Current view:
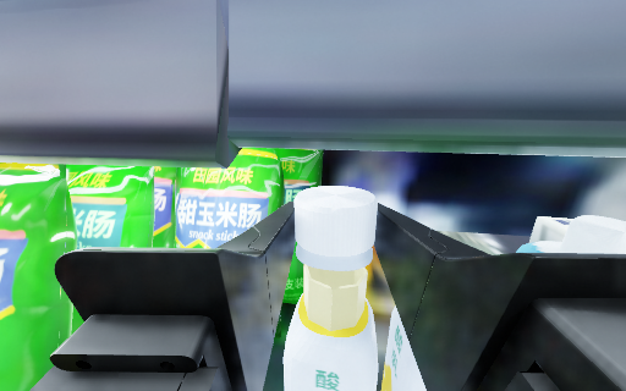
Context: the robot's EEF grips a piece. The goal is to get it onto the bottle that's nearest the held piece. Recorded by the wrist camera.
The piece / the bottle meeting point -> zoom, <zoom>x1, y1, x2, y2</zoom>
<zoom>260, 160, 440, 340</zoom>
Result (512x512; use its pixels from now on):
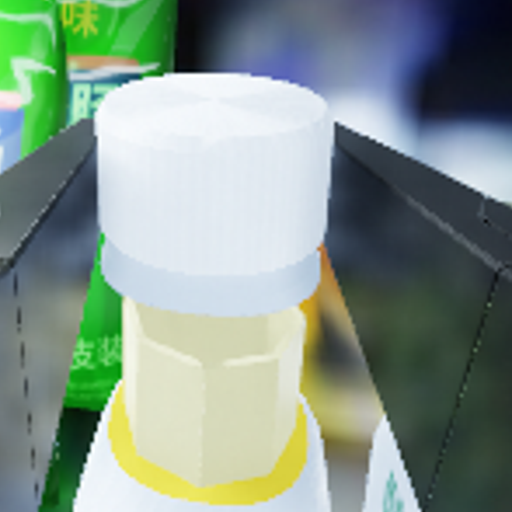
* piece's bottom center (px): [209, 250]
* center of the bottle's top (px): [212, 307]
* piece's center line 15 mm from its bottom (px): [211, 167]
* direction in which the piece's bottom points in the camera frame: [0.00, 0.96, 0.28]
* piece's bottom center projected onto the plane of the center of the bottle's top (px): [207, 306]
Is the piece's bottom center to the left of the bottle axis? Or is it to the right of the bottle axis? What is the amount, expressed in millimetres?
0.9 mm left
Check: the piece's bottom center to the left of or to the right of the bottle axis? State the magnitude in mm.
0.9 mm left
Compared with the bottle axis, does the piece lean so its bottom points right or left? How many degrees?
1° right
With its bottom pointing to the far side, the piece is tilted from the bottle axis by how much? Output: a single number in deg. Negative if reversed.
0
